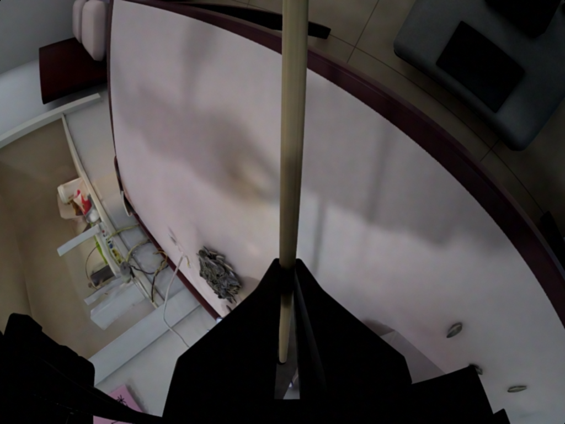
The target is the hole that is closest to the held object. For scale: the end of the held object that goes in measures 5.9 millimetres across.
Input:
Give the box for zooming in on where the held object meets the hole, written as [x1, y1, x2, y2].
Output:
[230, 320, 330, 420]
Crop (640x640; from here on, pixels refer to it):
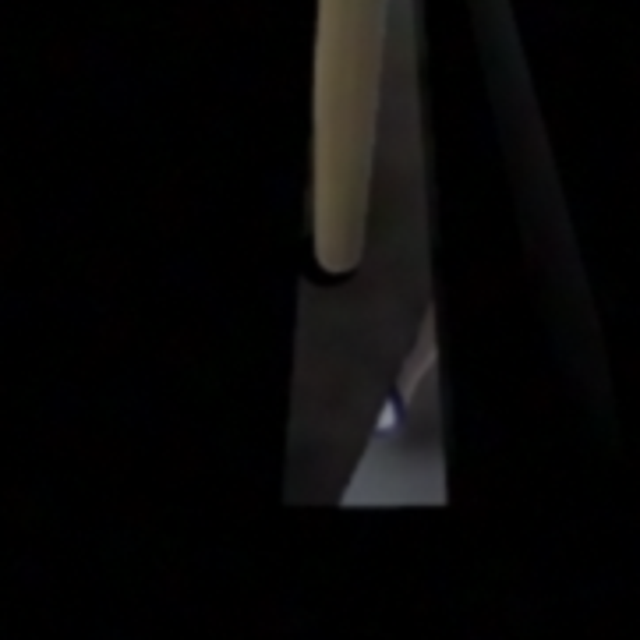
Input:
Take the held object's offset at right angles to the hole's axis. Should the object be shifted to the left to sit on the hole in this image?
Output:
Yes
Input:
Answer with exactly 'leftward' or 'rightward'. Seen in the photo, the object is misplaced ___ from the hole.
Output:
rightward
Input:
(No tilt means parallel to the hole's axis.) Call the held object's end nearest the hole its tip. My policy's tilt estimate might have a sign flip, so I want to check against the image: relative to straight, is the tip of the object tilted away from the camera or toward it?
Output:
The tip is tilted toward the camera.
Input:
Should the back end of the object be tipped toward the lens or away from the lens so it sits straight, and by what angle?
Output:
Toward the lens, 4°
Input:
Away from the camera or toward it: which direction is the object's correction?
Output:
Away from the camera.
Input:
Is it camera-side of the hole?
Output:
Yes.
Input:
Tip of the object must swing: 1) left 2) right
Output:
1
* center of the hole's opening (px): (326, 258)
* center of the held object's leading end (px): (338, 255)
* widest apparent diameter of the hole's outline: 57 px
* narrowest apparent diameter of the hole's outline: 51 px
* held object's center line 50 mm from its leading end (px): (347, 75)
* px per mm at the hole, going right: 7.6
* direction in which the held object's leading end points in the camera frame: [-0.02, 0.84, 0.55]
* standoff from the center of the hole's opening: 12 mm
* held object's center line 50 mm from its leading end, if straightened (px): (383, 118)
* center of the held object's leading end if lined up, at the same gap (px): (334, 232)
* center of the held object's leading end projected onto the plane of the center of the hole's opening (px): (330, 279)
